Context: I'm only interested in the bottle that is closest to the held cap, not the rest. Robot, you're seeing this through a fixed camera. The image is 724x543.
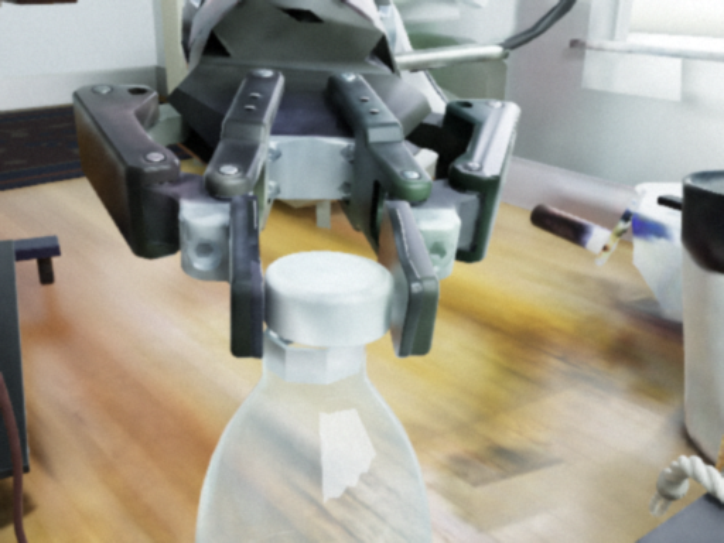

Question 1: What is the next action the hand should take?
Swing the held cap's top 3.4° left, pivoting on its leading end. Shift the held cap 3 mm left and 2 mm away from the camera. Then slide it straight on.

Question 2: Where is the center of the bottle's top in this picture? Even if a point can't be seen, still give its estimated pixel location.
(314, 328)

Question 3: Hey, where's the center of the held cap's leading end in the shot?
(327, 319)

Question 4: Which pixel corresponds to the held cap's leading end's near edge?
(327, 348)

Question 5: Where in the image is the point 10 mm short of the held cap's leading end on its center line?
(329, 279)

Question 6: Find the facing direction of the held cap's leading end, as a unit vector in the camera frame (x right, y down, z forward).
[-0.08, 0.93, 0.36]

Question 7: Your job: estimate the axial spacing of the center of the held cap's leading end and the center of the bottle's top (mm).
3 mm

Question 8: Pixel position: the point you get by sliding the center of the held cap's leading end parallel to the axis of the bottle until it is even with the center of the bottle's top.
(327, 332)

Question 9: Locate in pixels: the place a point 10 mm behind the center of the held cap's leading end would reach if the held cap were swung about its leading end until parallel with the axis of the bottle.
(327, 279)

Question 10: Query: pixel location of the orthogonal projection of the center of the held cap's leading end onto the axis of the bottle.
(314, 315)
